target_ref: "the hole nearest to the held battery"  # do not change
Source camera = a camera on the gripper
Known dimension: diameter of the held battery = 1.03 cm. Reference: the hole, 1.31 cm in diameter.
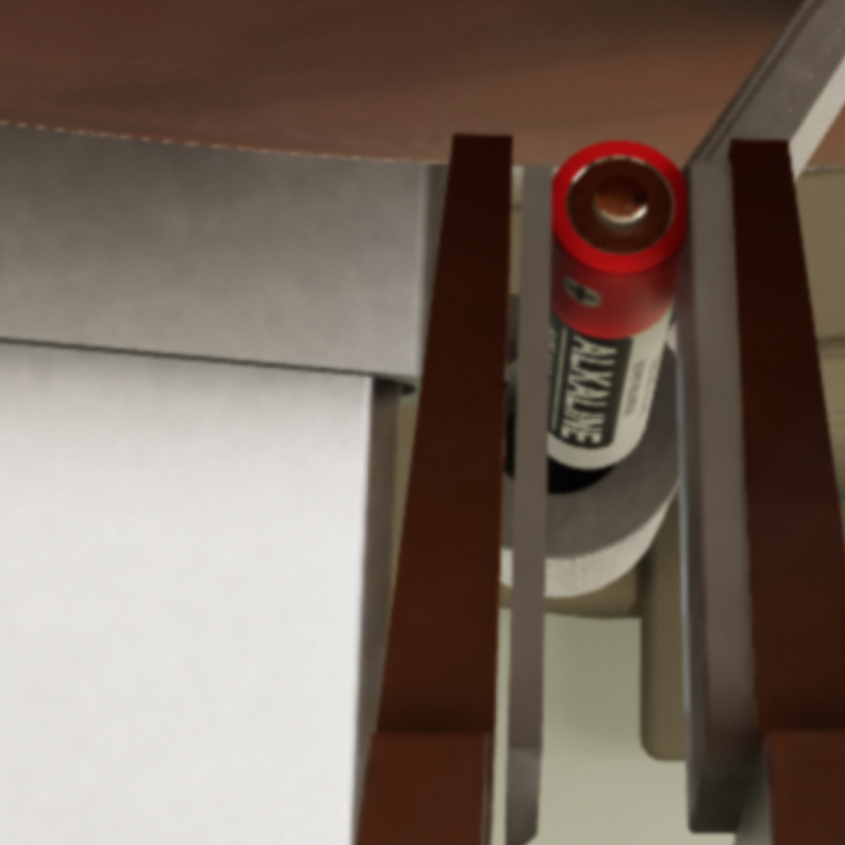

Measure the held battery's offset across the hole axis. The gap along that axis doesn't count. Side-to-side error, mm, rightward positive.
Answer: 2.6 mm
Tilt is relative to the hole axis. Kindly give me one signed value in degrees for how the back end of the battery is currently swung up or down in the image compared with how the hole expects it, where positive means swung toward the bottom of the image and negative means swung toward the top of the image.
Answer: -11°
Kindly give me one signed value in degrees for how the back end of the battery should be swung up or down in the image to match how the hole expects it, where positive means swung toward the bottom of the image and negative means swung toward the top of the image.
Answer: +11°
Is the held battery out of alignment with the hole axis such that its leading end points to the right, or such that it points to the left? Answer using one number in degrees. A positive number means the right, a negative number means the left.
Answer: -2
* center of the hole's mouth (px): [557, 419]
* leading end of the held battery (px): [587, 413]
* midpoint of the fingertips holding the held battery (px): [617, 209]
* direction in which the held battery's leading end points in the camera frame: [-0.10, 0.49, 0.87]
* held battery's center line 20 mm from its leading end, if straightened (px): [590, 375]
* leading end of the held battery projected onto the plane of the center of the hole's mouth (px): [587, 420]
